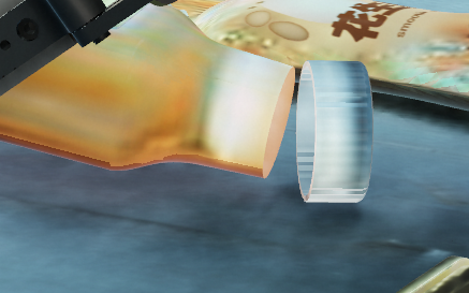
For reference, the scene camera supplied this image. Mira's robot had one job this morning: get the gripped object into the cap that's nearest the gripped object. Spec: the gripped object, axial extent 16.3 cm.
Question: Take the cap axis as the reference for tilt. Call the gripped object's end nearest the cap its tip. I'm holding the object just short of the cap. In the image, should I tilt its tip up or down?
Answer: Up
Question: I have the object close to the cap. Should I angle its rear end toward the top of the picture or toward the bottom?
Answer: Bottom
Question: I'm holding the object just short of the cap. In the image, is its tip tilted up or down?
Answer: Down
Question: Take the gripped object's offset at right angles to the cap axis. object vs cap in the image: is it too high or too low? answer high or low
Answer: high
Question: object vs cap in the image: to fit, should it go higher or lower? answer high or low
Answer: low
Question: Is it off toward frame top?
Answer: Yes
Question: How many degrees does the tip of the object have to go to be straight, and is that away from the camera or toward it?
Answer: 15°, away from the camera
